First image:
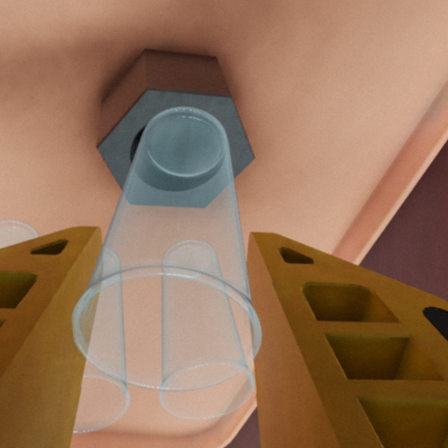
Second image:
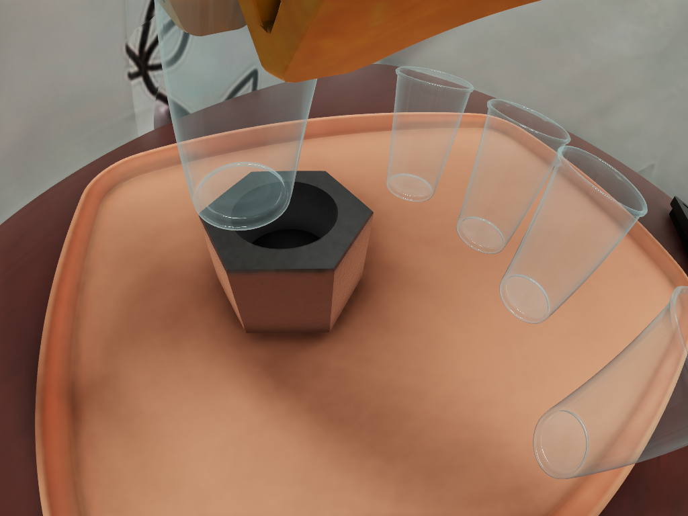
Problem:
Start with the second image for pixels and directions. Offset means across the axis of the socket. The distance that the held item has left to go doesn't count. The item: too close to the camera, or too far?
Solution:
Too close
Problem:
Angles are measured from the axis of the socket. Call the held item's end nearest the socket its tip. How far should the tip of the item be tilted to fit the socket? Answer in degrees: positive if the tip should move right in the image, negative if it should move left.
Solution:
+5.1°
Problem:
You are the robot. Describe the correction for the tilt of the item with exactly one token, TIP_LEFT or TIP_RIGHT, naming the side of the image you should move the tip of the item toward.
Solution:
TIP_RIGHT
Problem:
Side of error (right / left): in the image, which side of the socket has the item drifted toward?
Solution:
Left
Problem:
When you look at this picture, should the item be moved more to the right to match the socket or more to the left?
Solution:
right
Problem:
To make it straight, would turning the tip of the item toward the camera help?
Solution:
Yes
